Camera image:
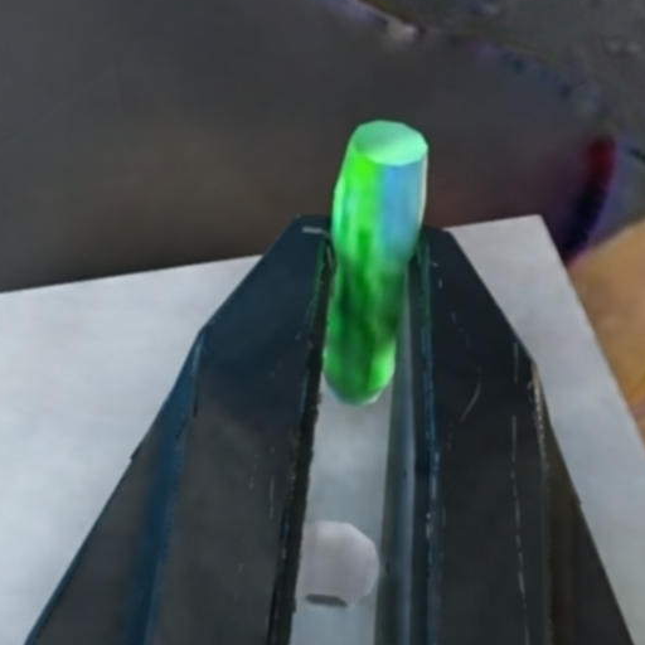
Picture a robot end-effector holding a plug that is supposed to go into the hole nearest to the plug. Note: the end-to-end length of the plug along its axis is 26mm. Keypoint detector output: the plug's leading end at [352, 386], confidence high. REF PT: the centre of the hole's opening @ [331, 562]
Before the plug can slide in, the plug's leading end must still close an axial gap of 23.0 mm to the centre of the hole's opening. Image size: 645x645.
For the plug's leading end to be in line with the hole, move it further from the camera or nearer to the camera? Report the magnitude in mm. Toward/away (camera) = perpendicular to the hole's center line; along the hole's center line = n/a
nearer, 5 mm
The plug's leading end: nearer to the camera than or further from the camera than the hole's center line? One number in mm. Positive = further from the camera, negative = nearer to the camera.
5
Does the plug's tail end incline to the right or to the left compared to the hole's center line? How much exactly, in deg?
right, 1.7°
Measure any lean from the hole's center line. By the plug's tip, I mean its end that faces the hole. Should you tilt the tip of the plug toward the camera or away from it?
away
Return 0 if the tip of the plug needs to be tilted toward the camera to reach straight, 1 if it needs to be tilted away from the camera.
1
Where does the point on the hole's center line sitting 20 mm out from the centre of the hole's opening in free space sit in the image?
[346, 452]
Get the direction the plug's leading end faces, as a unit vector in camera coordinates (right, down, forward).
[-0.12, 0.79, 0.60]
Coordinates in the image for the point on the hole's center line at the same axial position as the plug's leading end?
[348, 433]
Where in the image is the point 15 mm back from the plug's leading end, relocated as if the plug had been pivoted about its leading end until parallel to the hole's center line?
[367, 278]
